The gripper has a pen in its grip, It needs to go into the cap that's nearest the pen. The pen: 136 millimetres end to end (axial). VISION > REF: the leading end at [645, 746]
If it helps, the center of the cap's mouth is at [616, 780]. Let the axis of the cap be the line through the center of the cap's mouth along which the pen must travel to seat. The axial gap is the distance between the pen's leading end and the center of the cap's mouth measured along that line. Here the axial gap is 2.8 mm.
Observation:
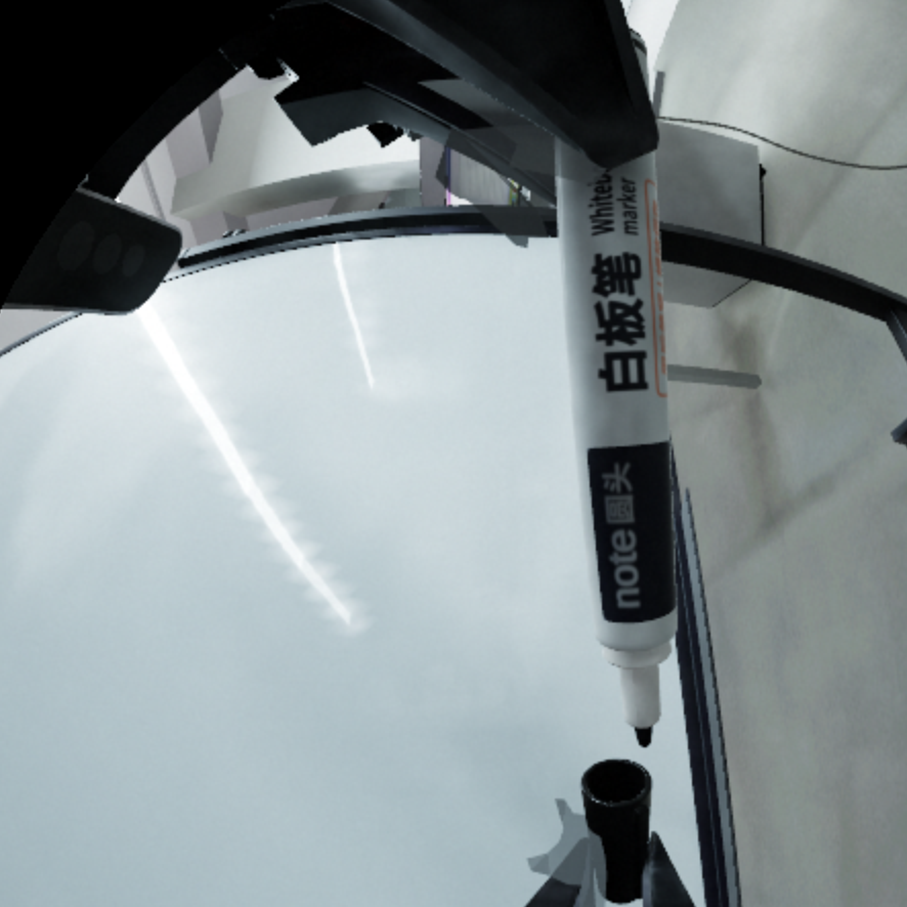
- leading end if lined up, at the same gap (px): [615, 770]
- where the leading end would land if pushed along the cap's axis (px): [644, 756]
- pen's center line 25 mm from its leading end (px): [636, 639]
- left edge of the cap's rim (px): [586, 780]
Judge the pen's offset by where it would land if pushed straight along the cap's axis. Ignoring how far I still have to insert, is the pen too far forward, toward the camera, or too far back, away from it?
It's too far back.
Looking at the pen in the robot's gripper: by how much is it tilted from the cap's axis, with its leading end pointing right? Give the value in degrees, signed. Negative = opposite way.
4.1
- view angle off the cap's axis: 47.2 degrees
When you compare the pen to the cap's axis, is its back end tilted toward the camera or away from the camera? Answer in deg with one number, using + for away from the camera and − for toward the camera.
-0.8
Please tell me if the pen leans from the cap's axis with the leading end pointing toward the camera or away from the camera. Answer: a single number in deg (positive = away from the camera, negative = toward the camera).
0.8
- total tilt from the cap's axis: 4.2 degrees
